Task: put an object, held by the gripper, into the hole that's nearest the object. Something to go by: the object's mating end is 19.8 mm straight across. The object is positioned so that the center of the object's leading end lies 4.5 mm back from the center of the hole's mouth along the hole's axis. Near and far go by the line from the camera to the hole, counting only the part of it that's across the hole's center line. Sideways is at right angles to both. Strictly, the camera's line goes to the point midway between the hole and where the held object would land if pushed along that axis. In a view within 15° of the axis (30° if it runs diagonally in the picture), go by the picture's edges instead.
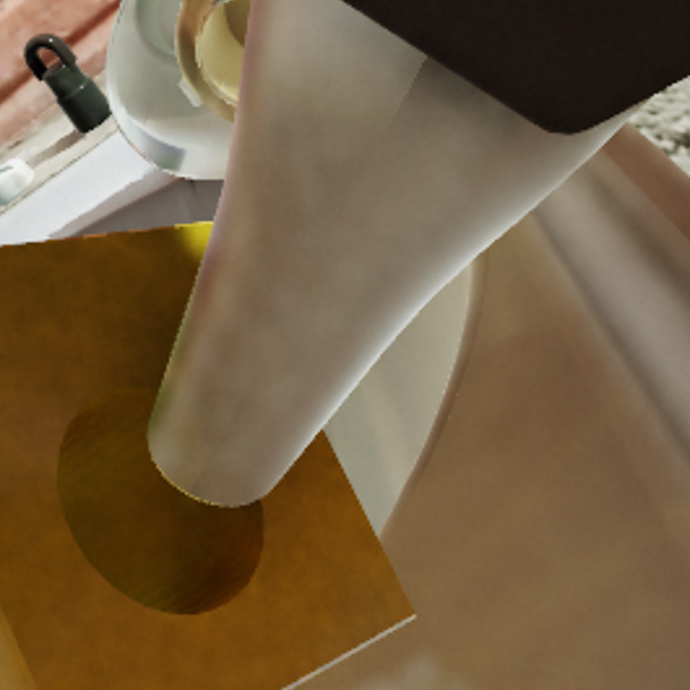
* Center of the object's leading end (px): [212, 451]
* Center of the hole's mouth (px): [166, 496]
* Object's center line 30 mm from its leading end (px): [360, 181]
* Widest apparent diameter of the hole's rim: 244 px
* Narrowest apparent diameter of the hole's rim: 186 px
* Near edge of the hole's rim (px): [83, 554]
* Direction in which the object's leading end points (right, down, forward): [-0.40, 0.65, 0.64]
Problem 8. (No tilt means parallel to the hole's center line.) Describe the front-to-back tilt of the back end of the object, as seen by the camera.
Leaning toward the camera
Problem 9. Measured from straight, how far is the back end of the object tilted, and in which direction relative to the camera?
3°, toward the camera
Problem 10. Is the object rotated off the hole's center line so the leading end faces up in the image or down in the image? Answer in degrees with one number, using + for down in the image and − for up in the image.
18
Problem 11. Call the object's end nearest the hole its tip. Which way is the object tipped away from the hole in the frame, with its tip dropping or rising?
dropping
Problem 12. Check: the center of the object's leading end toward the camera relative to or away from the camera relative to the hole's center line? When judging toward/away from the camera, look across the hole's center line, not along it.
Away
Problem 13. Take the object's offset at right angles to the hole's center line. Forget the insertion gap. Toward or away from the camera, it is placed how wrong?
Too far away from the camera
